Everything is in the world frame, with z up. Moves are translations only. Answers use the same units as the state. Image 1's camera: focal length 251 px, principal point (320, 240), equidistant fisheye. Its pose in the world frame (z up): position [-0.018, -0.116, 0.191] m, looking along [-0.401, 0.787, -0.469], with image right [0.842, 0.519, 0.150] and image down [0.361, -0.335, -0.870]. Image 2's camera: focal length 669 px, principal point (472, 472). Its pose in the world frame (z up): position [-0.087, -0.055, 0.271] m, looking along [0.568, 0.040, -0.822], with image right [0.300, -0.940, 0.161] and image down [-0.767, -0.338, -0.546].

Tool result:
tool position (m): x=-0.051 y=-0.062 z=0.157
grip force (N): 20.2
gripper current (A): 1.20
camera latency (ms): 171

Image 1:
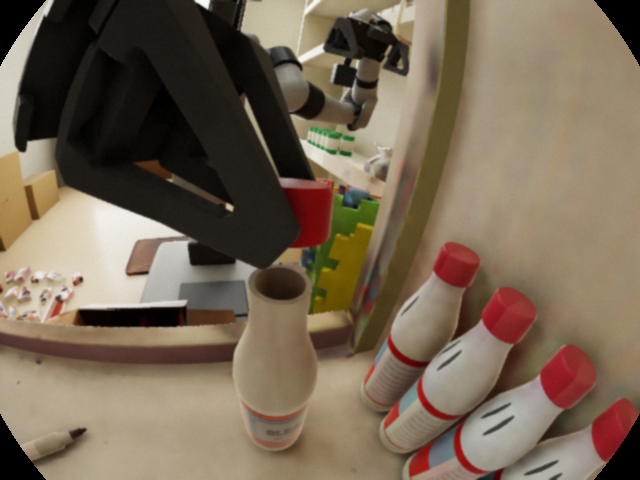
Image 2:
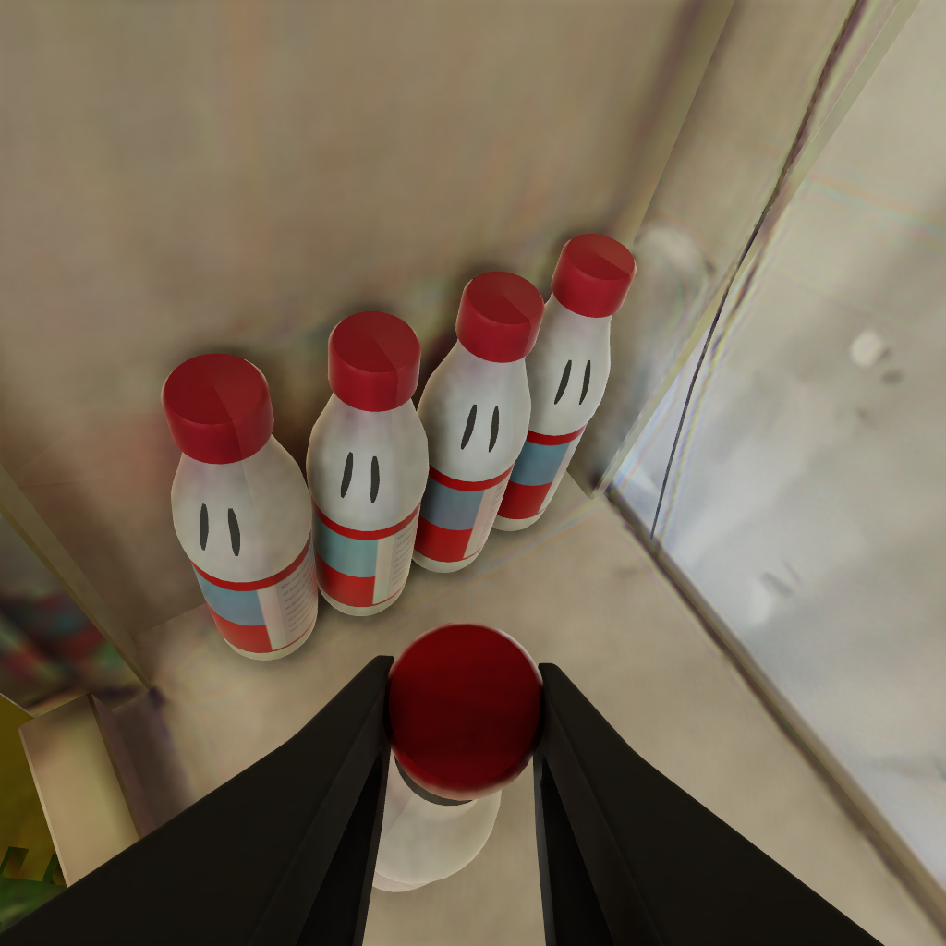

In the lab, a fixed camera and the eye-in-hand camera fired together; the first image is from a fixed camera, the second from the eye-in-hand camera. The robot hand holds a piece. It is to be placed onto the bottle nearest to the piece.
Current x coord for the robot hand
-0.051

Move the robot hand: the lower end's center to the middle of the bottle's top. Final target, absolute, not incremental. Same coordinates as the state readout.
x=-0.051 y=-0.062 z=0.138
